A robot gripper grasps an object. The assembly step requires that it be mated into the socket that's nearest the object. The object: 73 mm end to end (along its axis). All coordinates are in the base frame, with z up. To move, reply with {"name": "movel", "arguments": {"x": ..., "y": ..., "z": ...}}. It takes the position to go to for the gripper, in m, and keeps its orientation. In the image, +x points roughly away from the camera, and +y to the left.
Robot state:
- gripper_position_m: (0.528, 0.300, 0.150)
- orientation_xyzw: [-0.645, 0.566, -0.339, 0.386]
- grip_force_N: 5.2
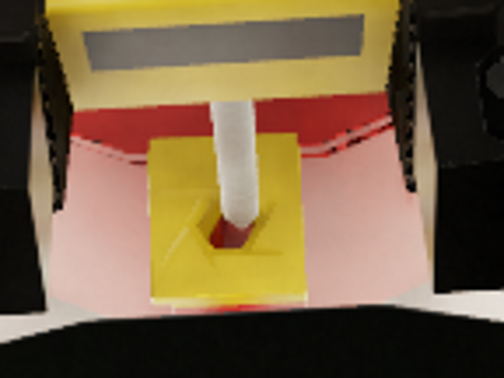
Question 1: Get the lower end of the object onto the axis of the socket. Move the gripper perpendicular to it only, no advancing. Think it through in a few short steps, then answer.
Now at (0.528, 0.300, 0.150)
Move by (0.003, 0.002, 0.000)
x: 0.528 + 0.003 = 0.531
y: 0.300 + 0.002 = 0.302
z: 0.150 + 0.000 = 0.150
Answer: {"name": "movel", "arguments": {"x": 0.531, "y": 0.302, "z": 0.150}}
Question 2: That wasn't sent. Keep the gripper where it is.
{"name": "movel", "arguments": {"x": 0.528, "y": 0.300, "z": 0.150}}
